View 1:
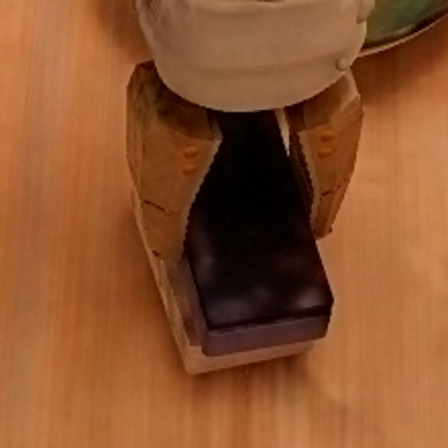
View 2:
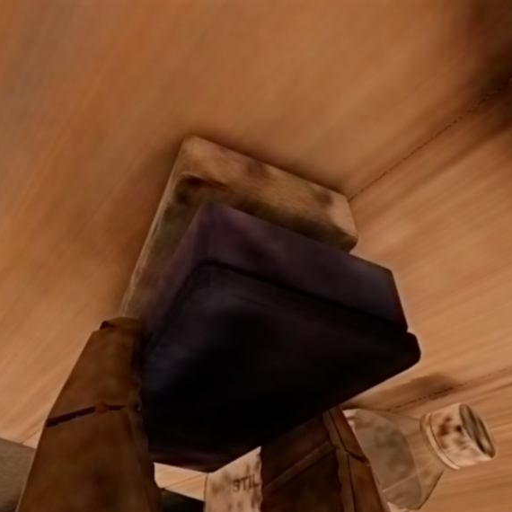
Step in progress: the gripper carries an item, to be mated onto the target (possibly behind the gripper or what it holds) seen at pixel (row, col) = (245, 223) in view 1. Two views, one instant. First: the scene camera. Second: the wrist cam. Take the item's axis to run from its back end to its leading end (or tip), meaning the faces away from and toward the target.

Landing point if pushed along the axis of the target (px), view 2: [212, 316]
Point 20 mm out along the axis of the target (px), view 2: [207, 351]

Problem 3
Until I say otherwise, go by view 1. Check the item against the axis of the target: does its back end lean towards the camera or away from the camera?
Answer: Towards

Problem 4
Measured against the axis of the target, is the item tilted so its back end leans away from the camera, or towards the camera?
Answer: Towards
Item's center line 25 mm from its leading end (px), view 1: [237, 205]

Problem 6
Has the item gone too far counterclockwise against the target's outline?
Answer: No
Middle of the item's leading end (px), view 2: [210, 342]
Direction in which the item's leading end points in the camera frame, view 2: [0.08, -0.78, 0.63]

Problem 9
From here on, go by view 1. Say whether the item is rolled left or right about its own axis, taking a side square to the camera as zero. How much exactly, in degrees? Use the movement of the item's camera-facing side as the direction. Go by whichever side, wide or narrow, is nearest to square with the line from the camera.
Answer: Right, 22 deg
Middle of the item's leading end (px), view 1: [232, 235]
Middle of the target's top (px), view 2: [210, 309]
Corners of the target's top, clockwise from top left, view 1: [130, 171], [255, 148], [319, 322], [190, 349]
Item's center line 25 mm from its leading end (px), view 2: [205, 405]
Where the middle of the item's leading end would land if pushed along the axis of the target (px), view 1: [230, 251]

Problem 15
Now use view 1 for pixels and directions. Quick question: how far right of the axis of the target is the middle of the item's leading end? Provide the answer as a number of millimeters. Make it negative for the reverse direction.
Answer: +4

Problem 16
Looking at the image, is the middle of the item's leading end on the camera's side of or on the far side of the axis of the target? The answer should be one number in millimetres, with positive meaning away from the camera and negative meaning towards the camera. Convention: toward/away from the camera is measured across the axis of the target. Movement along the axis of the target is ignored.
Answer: -3

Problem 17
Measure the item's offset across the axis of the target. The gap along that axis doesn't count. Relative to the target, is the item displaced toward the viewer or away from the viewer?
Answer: Toward the viewer
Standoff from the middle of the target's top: 13 mm
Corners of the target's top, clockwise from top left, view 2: [179, 169], [366, 239], [228, 387], [105, 355]

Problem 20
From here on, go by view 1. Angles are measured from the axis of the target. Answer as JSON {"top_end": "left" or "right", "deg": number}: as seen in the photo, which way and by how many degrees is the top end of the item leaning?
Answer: {"top_end": "right", "deg": 2}

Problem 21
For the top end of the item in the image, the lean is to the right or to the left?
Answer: right
